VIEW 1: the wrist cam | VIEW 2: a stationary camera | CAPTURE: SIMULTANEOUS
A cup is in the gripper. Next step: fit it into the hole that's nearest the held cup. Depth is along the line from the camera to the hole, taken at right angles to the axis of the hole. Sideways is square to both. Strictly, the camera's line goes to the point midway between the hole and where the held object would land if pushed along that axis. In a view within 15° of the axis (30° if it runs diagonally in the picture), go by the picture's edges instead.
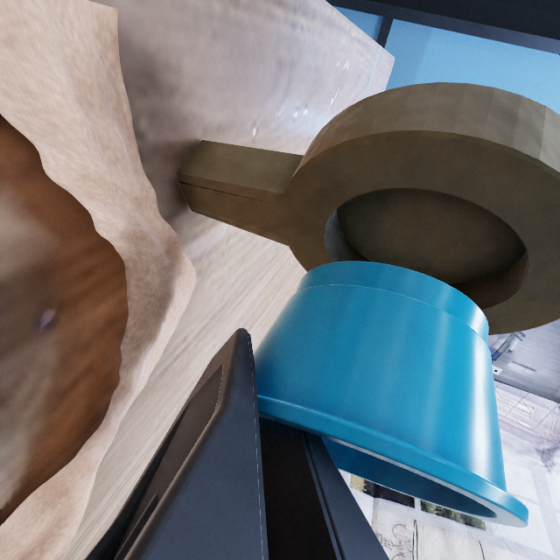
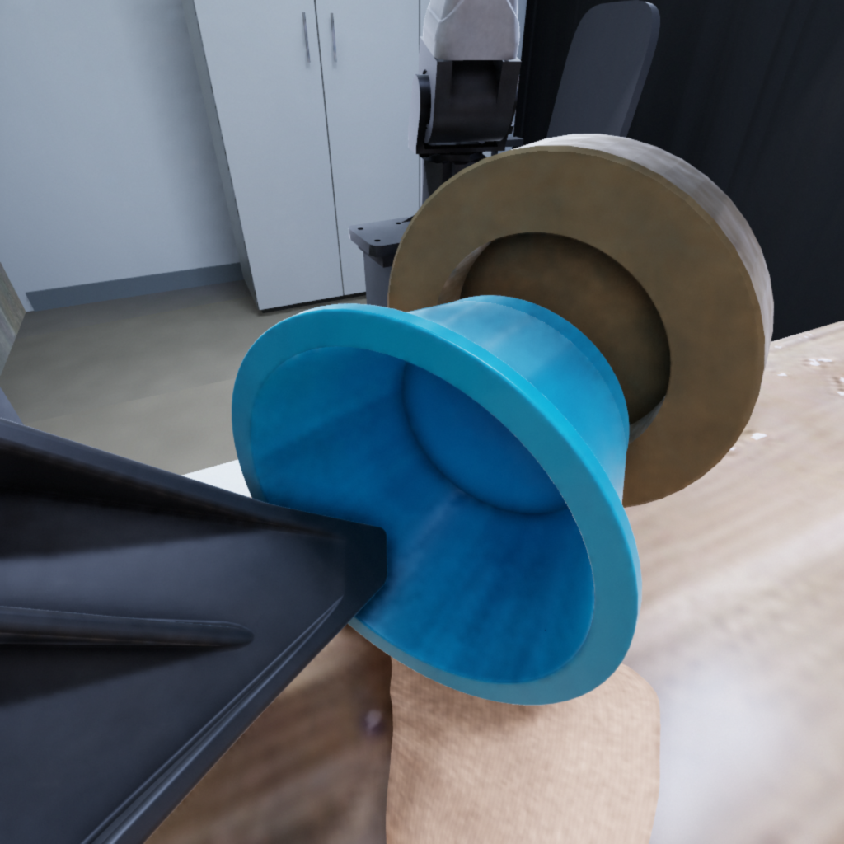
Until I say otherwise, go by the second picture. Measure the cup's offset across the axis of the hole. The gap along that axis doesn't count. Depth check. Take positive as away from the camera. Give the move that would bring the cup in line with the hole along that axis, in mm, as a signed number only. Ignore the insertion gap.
-3
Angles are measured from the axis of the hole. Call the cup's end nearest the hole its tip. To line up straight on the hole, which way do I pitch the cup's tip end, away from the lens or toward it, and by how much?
Toward the lens, 3°
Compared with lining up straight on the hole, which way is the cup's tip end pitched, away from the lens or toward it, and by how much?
Away from the lens, 3°
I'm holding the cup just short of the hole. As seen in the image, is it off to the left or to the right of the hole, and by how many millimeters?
To the right, 3 mm
